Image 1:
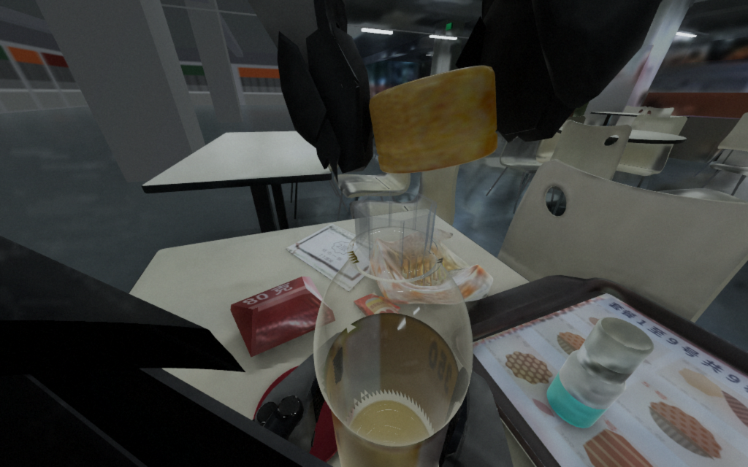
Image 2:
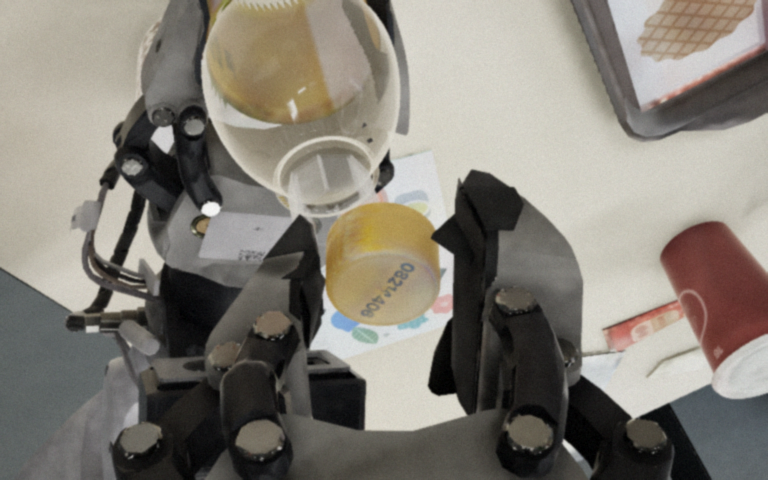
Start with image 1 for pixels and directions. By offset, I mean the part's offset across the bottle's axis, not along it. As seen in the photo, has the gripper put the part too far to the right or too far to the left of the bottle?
It has put it too far to the right.

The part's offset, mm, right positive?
9.6 mm

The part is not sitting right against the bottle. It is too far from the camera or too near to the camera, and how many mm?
Too far from the camera, by 2.0 mm.

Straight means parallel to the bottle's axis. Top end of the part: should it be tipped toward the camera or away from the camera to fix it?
toward

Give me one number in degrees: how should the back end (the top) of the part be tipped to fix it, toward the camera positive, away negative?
+4°

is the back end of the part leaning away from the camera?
yes

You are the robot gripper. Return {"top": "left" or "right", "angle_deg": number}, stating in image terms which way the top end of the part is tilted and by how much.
{"top": "left", "angle_deg": 13}

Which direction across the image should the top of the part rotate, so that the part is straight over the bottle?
Right

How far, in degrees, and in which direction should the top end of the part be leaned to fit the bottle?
13° to the right
